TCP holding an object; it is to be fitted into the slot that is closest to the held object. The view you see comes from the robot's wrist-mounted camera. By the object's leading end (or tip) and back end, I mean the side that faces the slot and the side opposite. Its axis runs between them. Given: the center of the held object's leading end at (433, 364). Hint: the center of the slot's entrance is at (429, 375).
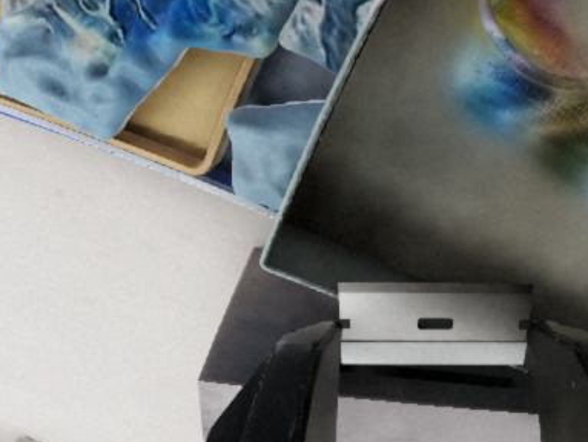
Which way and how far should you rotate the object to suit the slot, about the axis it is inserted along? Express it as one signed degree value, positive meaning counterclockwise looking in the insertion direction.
+3°
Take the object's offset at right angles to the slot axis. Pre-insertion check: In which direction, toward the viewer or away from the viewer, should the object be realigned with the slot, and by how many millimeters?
Away from the viewer, 5 mm
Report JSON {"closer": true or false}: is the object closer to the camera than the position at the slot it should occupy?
{"closer": true}
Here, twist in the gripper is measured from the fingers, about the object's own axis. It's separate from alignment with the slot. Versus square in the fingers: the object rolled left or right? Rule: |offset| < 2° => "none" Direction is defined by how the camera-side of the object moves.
none
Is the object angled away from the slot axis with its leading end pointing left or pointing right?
right
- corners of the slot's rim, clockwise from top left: (338, 360), (512, 378), (516, 389), (337, 371)
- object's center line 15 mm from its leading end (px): (436, 302)
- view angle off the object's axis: 55°
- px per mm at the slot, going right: 4.3
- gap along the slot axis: 7 mm
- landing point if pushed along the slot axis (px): (426, 389)
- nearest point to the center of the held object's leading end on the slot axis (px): (435, 350)
